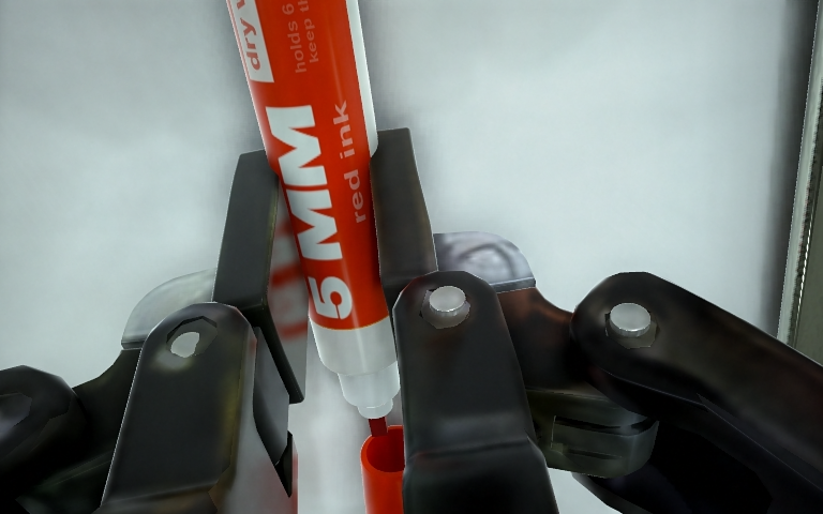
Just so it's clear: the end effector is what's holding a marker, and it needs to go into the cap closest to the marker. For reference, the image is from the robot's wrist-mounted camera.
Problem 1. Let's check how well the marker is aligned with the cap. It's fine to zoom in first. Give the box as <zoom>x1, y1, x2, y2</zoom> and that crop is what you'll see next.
<zoom>210, 214, 510, 514</zoom>
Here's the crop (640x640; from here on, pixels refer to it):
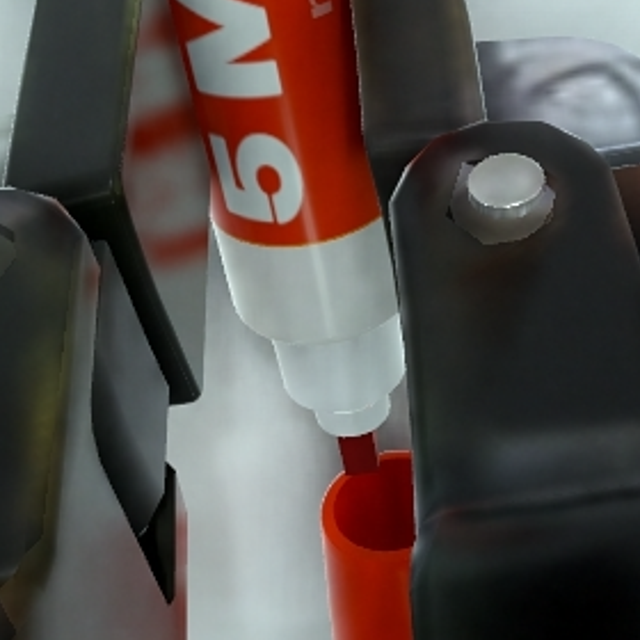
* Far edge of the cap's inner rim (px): (384, 459)
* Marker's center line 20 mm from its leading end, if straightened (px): (329, 295)
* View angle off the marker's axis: 46 degrees
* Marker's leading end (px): (362, 462)

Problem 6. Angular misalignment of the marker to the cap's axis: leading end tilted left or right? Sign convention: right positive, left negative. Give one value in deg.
0

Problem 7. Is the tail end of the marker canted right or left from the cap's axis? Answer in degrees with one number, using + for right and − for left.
0
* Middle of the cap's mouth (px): (393, 503)

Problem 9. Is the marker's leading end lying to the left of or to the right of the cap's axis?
Left

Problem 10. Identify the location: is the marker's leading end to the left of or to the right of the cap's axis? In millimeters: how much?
2.2 mm left
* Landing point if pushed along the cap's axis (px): (376, 535)
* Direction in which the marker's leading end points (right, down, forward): [0.12, 0.86, 0.50]

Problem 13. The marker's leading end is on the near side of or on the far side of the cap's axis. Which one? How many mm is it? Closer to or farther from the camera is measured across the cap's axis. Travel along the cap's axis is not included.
3.6 mm to the near side

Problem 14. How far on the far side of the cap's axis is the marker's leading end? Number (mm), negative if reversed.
-3.6
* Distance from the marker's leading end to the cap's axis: 4.2 mm
